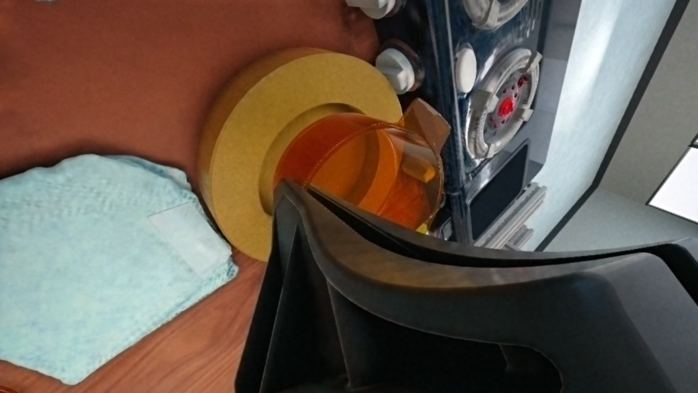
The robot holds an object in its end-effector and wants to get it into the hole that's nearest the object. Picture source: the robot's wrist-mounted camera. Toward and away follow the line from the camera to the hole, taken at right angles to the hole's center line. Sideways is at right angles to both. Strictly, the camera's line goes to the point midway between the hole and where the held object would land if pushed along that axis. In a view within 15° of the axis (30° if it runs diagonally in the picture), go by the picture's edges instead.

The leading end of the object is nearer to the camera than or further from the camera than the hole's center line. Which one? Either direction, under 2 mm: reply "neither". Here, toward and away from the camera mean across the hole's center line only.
neither

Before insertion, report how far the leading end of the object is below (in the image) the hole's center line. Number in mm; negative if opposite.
-0.7

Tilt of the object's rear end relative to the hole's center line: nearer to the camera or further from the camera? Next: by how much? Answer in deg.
Nearer, 9°

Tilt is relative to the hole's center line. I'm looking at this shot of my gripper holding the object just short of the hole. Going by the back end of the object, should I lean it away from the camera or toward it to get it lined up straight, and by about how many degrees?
Away from the camera, 9°
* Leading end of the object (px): (341, 184)
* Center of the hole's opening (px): (326, 174)
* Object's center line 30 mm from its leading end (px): (369, 206)
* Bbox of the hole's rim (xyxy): [258, 102, 379, 233]
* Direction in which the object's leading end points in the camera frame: [-0.50, -0.41, 0.77]
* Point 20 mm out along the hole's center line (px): (345, 188)
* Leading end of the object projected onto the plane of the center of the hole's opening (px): (327, 173)
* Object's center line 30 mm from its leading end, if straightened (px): (374, 209)
